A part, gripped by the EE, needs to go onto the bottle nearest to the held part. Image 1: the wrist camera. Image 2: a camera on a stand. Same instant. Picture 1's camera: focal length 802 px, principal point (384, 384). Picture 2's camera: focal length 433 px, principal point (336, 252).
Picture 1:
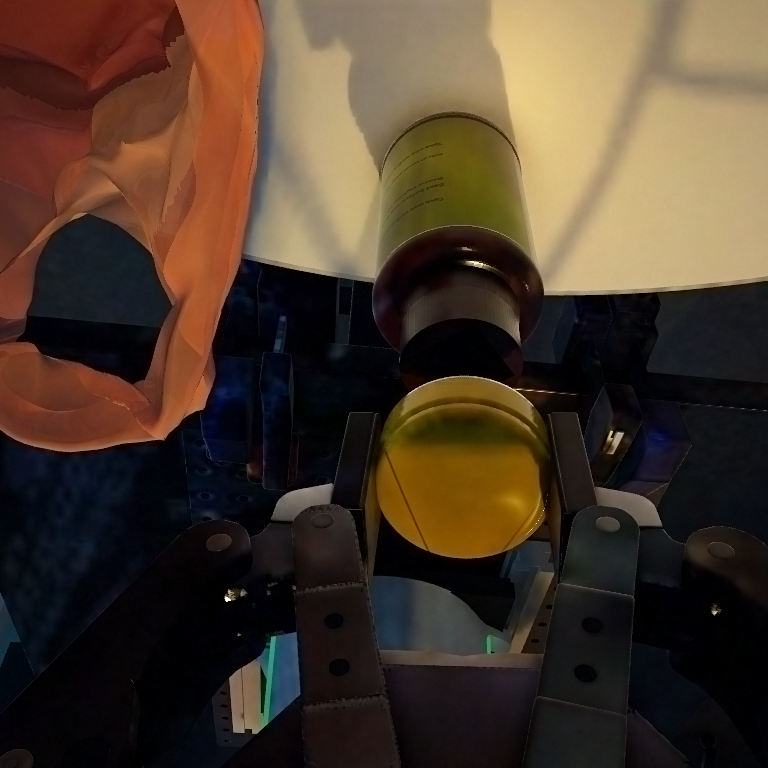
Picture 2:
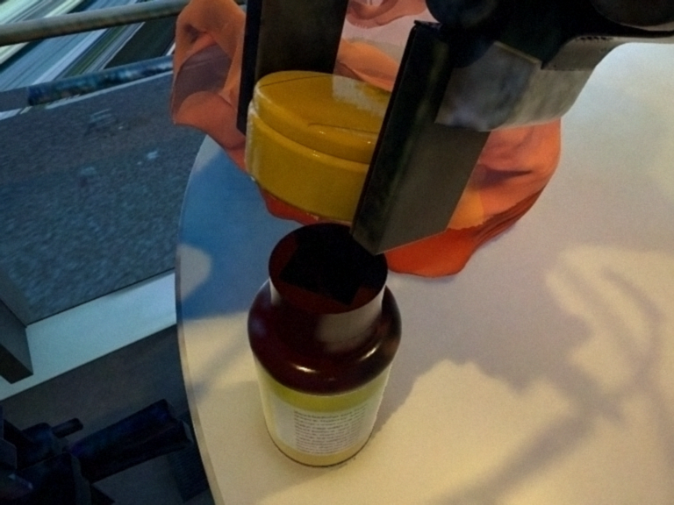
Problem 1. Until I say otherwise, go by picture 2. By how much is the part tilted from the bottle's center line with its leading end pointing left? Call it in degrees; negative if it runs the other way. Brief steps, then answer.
Leading end at (335, 173)
10 mm back along its center line: (346, 131)
If it were straight, that would be at (337, 134)
The difference has a component of 8.7 px right
At about 4.79 px/mm, that's 8.7 / 4.79 = 1.8 mm
Its tail end leans asin(1.8 / 10) = 10° that way, so its leading end points left
Final answer: 10

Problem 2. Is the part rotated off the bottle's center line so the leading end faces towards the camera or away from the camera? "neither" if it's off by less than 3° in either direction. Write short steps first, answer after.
Leading end at (335, 173)
10 mm back along its center line: (346, 131)
If it were straight, that would be at (337, 134)
The difference has a component of 5.6 px away from the camera
At about 2.67 px/mm, that's 5.6 / 2.67 = 2.1 mm
Its tail end leans asin(2.1 / 10) = 12° that way, so its leading end points towards the camera
Final answer: towards
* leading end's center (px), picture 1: (464, 451)
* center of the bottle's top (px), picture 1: (460, 366)
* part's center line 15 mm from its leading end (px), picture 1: (463, 487)
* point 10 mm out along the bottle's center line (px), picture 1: (462, 392)
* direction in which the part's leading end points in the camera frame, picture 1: [0.10, -0.46, 0.88]
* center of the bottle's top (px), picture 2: (328, 264)
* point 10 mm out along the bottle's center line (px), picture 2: (330, 239)
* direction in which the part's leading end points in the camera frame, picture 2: [-0.24, 0.79, 0.57]
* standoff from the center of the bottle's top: 30.7 mm
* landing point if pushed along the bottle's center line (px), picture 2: (329, 262)
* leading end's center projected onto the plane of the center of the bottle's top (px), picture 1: (459, 364)
